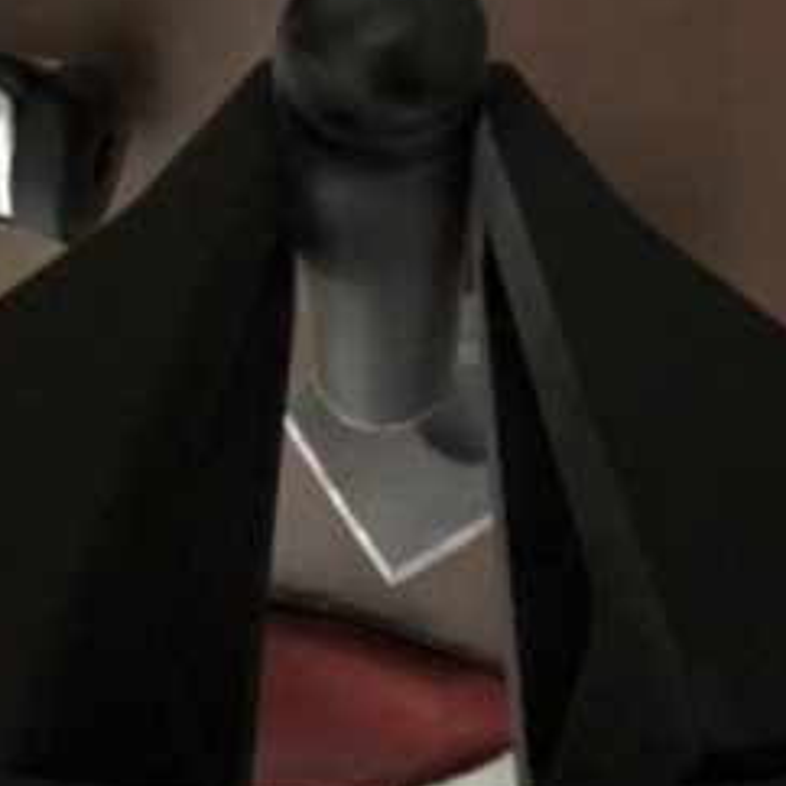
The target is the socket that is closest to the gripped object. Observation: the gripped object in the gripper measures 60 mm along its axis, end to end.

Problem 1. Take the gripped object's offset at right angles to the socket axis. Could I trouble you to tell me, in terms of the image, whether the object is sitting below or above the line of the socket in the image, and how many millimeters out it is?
Below, 3.0 mm
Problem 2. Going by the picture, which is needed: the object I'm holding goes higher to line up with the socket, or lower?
higher
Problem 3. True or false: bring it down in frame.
False
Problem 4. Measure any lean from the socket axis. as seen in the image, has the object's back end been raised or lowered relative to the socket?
it's been raised.
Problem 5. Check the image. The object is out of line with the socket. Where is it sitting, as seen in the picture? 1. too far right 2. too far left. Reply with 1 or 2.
2
